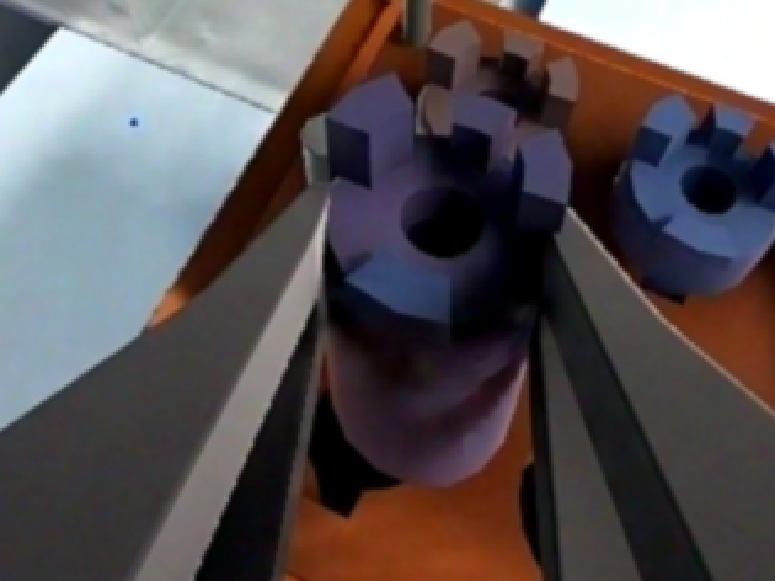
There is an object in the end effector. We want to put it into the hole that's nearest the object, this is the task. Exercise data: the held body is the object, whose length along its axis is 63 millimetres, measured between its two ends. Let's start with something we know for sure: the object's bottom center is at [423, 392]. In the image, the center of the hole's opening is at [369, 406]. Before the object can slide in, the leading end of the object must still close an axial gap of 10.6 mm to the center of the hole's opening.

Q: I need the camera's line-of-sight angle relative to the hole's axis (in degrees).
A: 14 deg
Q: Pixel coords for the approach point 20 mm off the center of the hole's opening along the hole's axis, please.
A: [369, 371]
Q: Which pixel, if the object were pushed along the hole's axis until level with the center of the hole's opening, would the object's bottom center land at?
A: [420, 409]
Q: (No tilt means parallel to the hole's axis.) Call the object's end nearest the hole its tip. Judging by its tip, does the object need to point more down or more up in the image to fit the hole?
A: up
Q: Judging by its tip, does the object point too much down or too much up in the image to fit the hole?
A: down
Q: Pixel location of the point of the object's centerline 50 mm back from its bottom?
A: [435, 224]
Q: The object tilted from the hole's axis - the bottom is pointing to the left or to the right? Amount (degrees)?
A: Right, 1 deg
